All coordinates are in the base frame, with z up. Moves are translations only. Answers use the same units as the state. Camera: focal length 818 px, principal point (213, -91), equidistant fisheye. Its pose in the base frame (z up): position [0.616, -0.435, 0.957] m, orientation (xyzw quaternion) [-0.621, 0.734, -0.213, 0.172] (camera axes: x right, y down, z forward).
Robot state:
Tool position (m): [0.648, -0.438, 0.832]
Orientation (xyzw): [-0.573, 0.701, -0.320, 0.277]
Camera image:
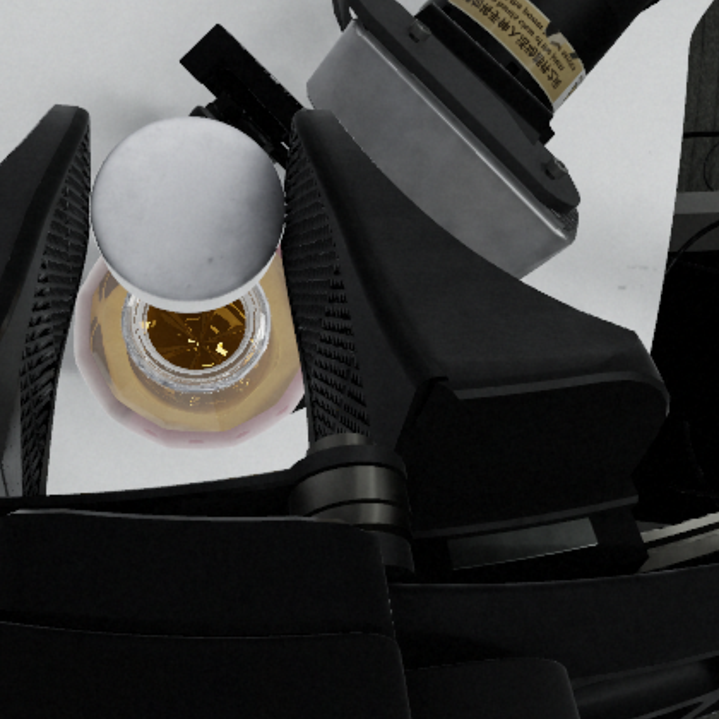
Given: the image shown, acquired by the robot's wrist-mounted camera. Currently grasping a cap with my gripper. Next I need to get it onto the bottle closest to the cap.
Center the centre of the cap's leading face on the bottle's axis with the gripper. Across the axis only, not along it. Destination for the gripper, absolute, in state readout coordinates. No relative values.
[0.633, -0.436, 0.832]
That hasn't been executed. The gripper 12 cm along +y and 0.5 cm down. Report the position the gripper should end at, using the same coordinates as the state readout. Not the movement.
[0.648, -0.318, 0.827]
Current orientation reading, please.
[-0.573, 0.701, -0.320, 0.277]
